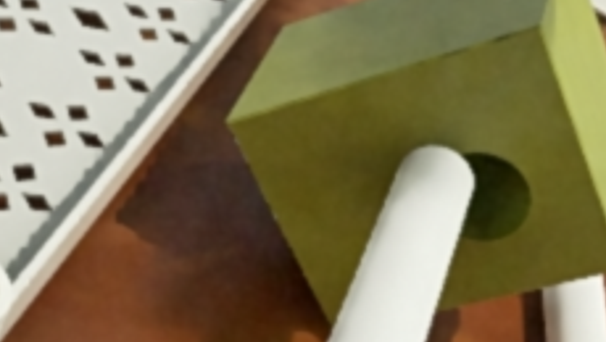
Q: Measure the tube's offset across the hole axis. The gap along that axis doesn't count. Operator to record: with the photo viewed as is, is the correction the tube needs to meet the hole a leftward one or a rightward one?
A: Rightward

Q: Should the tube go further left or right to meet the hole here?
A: right

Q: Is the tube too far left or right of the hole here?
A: left

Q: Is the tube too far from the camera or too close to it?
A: Too close to the camera, by 2.3 mm.
